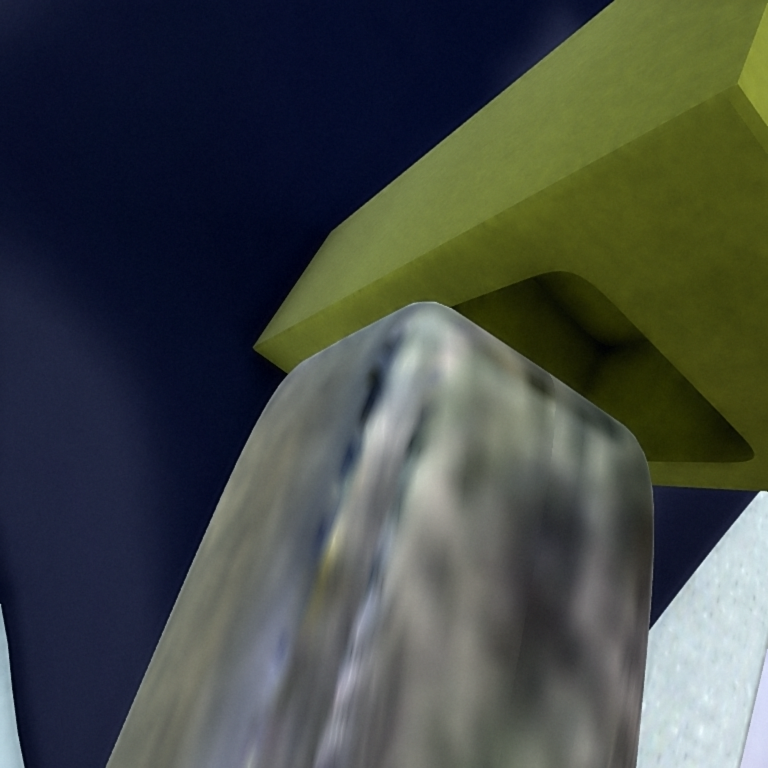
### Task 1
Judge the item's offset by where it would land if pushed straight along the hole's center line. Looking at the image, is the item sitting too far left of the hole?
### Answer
Yes
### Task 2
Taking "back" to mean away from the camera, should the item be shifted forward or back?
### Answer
back
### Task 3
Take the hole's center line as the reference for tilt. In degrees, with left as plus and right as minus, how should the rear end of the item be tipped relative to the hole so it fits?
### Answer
+10°
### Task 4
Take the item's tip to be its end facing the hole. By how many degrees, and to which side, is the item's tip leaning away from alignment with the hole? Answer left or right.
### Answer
10 degrees, left
